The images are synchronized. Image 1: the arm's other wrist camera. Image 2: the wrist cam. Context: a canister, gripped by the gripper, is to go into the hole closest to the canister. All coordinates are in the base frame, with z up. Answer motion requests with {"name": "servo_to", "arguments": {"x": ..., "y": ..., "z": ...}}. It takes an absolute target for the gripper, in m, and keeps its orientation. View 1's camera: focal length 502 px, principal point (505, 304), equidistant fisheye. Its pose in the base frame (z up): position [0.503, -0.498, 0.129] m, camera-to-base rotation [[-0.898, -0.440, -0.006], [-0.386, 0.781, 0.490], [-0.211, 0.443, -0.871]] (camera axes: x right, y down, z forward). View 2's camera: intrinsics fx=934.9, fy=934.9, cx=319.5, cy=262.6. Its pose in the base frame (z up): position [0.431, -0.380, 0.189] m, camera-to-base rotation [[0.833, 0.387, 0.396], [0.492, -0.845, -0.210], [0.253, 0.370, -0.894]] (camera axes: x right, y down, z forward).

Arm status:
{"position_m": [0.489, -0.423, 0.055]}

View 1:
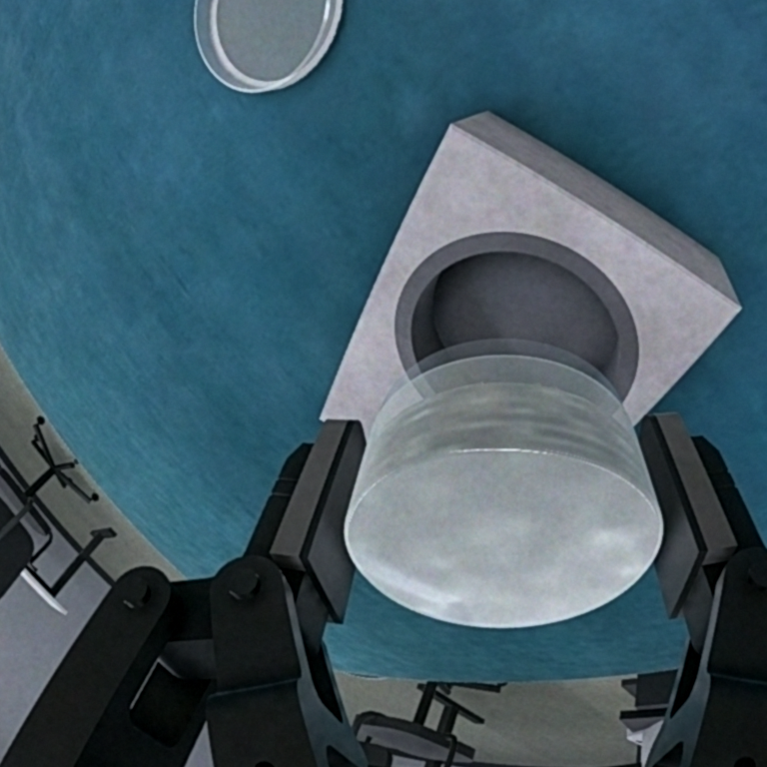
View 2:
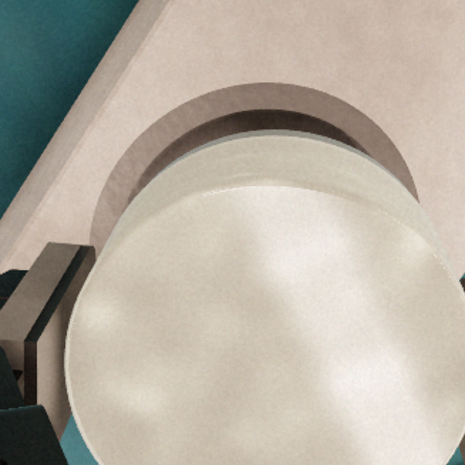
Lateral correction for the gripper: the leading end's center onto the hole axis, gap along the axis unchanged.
{"name": "servo_to", "arguments": {"x": 0.495, "y": -0.425, "z": 0.055}}
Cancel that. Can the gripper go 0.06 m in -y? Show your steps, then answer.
Now at [0.489, -0.423, 0.055]
Move by [0.000, -0.060, 0.000]
x: 0.489 + 0.000 = 0.489
y: -0.423 - 0.060 = -0.483
z: 0.055 + 0.000 = 0.055
=> {"name": "servo_to", "arguments": {"x": 0.489, "y": -0.483, "z": 0.055}}
